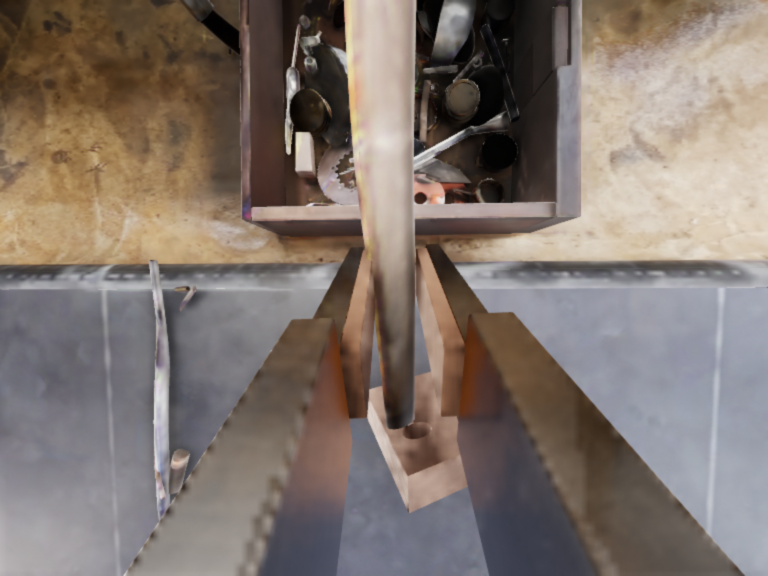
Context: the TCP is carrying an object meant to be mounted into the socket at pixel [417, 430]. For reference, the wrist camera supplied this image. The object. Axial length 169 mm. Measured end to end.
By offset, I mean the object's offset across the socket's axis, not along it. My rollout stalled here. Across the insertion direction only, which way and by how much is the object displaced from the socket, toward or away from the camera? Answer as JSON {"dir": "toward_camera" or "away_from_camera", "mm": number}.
{"dir": "toward_camera", "mm": 16}
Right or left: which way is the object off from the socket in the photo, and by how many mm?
Left, 7 mm
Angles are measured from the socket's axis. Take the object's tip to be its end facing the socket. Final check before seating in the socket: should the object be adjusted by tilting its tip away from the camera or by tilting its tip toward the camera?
It should be adjusted by tilting its tip 4° toward the camera.
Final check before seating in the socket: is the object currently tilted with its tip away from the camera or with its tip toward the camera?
It is tilted with its tip 4° away from the camera.
